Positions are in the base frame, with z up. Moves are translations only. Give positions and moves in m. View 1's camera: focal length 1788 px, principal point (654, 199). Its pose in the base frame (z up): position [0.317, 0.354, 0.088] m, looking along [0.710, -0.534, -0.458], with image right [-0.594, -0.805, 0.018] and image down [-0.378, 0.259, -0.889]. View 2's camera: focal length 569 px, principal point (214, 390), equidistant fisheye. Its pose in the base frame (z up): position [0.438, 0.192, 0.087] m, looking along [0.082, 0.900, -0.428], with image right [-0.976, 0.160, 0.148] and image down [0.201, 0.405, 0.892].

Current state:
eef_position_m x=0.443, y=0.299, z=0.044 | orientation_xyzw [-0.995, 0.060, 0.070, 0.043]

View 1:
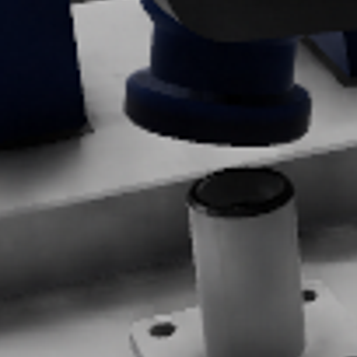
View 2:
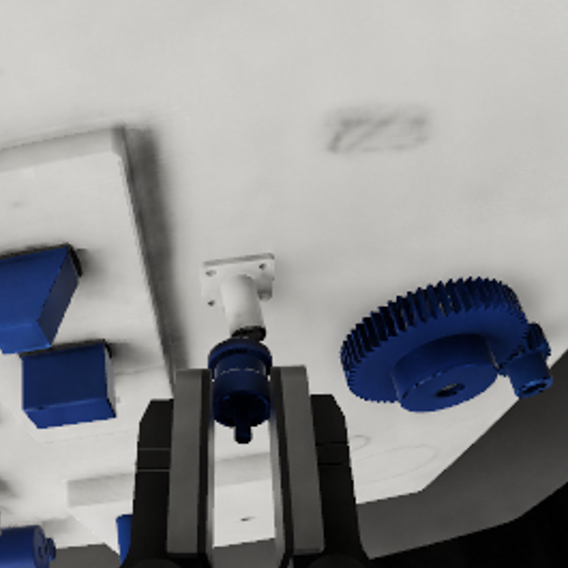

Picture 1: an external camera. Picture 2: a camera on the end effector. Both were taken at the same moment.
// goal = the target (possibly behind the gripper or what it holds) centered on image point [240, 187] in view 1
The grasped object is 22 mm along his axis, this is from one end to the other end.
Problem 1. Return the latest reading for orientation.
[-0.995, 0.060, 0.070, 0.043]
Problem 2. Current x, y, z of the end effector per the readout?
x=0.443, y=0.299, z=0.044
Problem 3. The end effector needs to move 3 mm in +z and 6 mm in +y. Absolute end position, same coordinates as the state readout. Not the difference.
x=0.443, y=0.305, z=0.047
